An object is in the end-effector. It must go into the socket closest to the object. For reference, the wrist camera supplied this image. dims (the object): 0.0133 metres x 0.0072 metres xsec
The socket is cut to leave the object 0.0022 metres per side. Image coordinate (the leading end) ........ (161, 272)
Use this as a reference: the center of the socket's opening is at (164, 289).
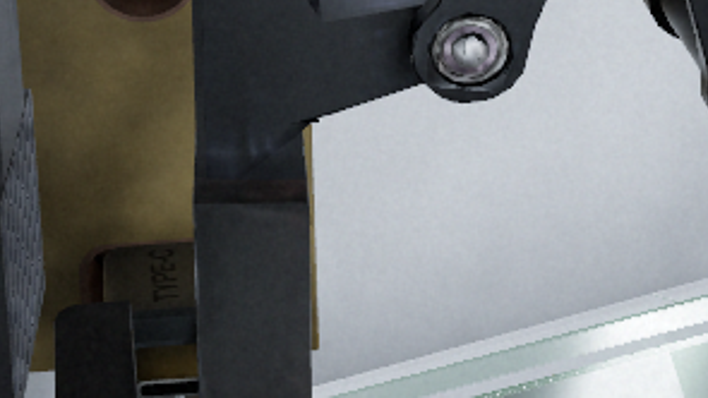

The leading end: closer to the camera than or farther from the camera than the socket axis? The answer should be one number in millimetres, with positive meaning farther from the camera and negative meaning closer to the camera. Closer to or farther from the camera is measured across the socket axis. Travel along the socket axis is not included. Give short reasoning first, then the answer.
Leading end at (161, 272), socket at (164, 289)
Gap along the axis ≈ 1.6 mm
Pushed straight in, it lands at (160, 265)
Its miss has a component of 24.4 px closer to the camera
Scale that way ≈ 7.62 px/mm
Offset = 24.4 / 7.62 = 3.2 mm
Answer: -3.2

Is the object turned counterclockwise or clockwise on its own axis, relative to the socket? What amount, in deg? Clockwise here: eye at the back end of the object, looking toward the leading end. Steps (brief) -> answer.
Across its leading end, its midline runs from (103, 276) to (219, 268)
Matched to the socket, that would run from (103, 276) to (219, 268)
So it's rolled about 0°
Answer: 0°

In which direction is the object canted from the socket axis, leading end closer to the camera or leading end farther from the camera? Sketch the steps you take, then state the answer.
If it were straight, the object would be seen about 31° from end-on
It's seen about 26° from end-on
Its back end leans 31 - 26 = 5° closer to the camera, so its leading end points farther from the camera
Answer: Farther

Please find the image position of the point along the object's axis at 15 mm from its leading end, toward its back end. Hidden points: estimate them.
(168, 335)

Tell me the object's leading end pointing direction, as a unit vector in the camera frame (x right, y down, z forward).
[-0.03, -0.21, 0.98]

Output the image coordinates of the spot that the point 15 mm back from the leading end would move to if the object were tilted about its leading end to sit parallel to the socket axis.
(170, 346)
